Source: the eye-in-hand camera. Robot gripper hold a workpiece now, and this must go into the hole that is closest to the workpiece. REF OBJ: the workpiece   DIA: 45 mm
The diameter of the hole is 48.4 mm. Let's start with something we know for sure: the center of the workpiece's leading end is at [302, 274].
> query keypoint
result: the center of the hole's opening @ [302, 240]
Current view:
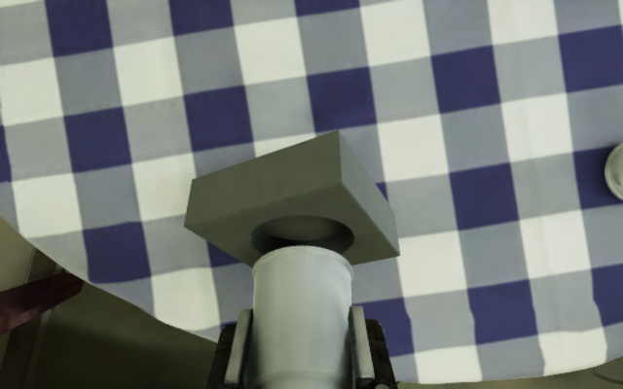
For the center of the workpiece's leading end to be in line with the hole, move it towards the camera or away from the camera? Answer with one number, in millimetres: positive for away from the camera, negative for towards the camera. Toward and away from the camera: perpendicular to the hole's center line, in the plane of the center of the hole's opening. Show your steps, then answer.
Leading end at [302, 274], hole at [302, 240]
Gap along the axis ≈ 15.1 mm
Pushed straight in, it lands at [302, 243]
Its miss has a component of 2.9 px away from the camera
Scale that way ≈ 0.94 px/mm
Offset = 2.9 / 0.94 = 3.1 mm
=> -3.1

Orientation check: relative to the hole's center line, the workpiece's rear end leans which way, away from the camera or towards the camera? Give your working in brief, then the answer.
Leading end at [302, 274]
30 mm back along its center line: [302, 339]
If it were straight, that would be at [302, 343]
The difference has a component of 2.9 px towards the camera
At about 0.57 px/mm, that's 2.9 / 0.57 = 5.1 mm
Its rear end leans asin(5.1 / 30) = 10° that way, so its leading end points away from the camera
=> Towards
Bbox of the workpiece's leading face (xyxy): [252, 245, 352, 298]
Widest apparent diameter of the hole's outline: 104 px
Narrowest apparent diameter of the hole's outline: 46 px
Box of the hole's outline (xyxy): [249, 215, 354, 261]
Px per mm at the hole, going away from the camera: 1.0
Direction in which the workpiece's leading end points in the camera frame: [-0.01, -0.74, 0.67]
